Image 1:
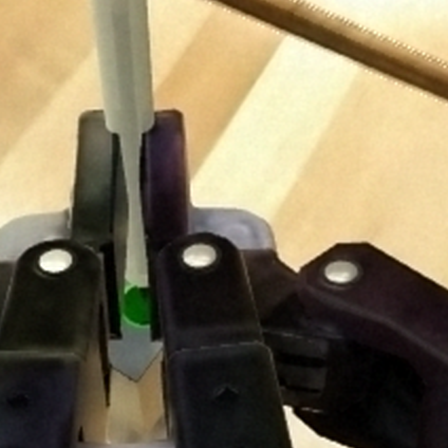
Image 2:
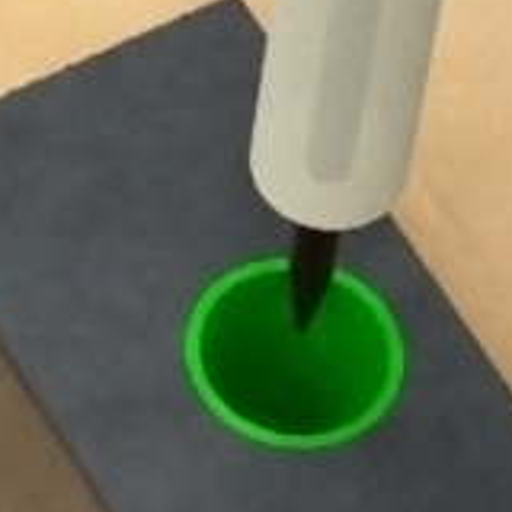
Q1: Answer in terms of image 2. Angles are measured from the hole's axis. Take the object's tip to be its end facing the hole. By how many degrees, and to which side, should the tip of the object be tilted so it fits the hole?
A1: 3° to the left
